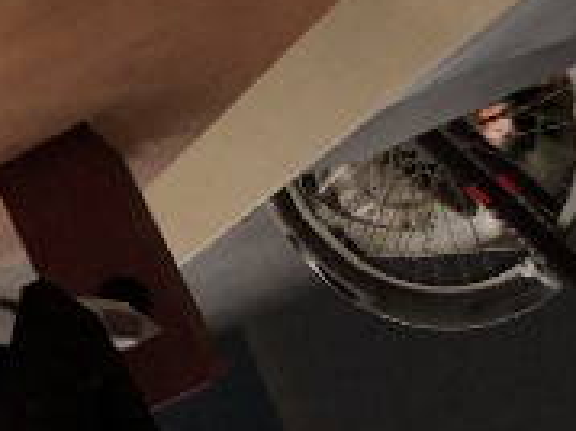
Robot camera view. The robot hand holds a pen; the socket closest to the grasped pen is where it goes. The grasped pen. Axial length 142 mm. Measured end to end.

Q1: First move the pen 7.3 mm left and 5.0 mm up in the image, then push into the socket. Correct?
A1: No. Tilt the pen's tail end 15 degrees right and 2 degrees down in the image, pivoting on its leading end. Then make that move, and push it straight in.
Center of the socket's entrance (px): (122, 303)
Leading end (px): (159, 330)
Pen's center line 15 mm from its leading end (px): (122, 326)
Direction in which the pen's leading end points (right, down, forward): [0.43, 0.13, 0.89]
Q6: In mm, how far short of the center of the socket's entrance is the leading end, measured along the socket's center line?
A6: Unclear from nearly end-on: probably 0 to 6 mm. A side view would help.
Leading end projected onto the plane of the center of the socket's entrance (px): (161, 330)
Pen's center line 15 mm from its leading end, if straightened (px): (145, 329)
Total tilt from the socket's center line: 15 degrees
